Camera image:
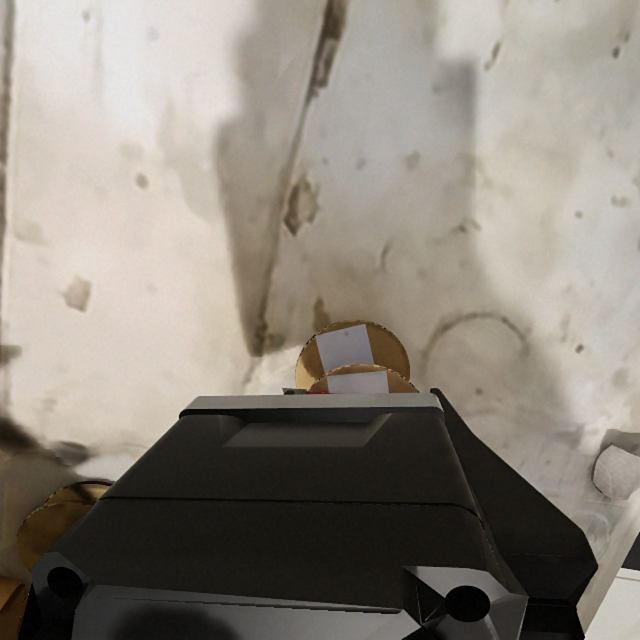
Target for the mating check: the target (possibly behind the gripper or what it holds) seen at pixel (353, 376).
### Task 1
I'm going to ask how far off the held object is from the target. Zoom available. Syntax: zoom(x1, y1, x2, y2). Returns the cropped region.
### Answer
zoom(170, 250, 470, 550)
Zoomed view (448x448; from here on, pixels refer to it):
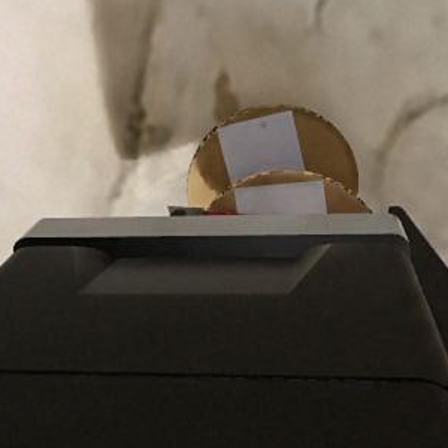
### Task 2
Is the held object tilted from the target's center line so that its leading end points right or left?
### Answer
right
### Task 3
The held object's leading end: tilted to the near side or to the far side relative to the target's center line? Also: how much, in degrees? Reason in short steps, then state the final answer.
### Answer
Leading end at (288, 268)
10 mm back along its center line: (287, 283)
If it were straight, that would be at (295, 289)
The difference has a component of 7.2 px to the near side
At about 3.35 px/mm, that's 7.2 / 3.35 = 2.1 mm
Its tail end leans asin(2.1 / 10) = 12° that way, so its leading end points to the far side
So: far side, 12 deg
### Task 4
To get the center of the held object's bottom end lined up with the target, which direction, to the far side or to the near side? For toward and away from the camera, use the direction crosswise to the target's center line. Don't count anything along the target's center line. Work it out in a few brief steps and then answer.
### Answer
Leading end at (288, 268), target at (273, 188)
Gap along the axis ≈ 32.0 mm
Pushed straight on, it lands at (271, 216)
Its miss has a component of 25.3 px to the far side
Scale that way ≈ 2.81 px/mm
Offset = 25.3 / 2.81 = 9.0 mm
So: near side
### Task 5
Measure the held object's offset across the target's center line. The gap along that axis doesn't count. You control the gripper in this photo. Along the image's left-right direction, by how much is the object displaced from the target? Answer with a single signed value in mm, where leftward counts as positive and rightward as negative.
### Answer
+3.7 mm
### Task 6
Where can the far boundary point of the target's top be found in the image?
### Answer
(299, 261)
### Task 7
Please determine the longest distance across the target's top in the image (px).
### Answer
174 px
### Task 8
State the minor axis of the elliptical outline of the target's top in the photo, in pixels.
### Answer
157 px
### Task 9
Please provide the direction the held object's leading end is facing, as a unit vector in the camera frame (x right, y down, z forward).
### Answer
[0.13, -0.12, 0.98]
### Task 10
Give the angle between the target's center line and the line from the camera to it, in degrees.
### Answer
25 deg
